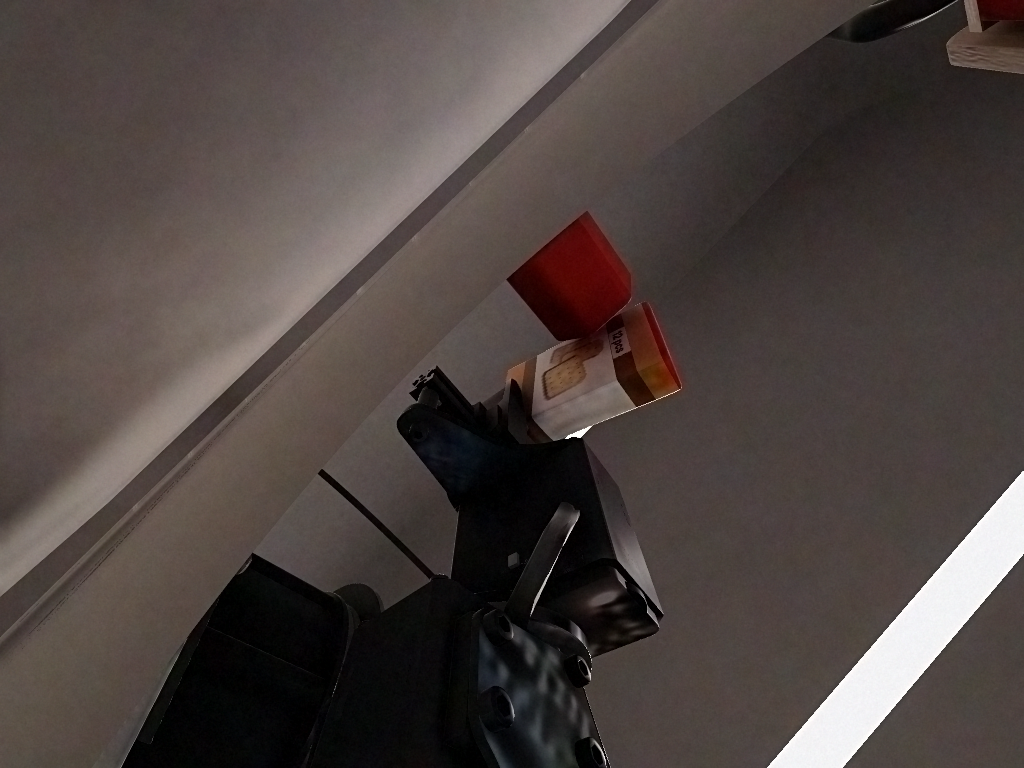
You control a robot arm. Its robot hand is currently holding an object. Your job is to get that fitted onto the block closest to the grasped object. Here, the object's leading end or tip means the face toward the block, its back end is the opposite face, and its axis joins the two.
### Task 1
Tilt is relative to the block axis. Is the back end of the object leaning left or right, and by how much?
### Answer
Left, 5.4°
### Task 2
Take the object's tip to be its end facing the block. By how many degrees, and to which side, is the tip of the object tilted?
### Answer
5.4° to the right
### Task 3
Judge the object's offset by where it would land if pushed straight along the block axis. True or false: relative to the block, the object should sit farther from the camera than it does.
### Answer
True
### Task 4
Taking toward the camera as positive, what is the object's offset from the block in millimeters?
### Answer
18.2 mm
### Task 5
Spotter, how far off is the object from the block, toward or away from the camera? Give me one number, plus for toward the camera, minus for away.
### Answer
+18.2 mm
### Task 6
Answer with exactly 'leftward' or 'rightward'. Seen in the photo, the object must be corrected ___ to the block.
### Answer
rightward
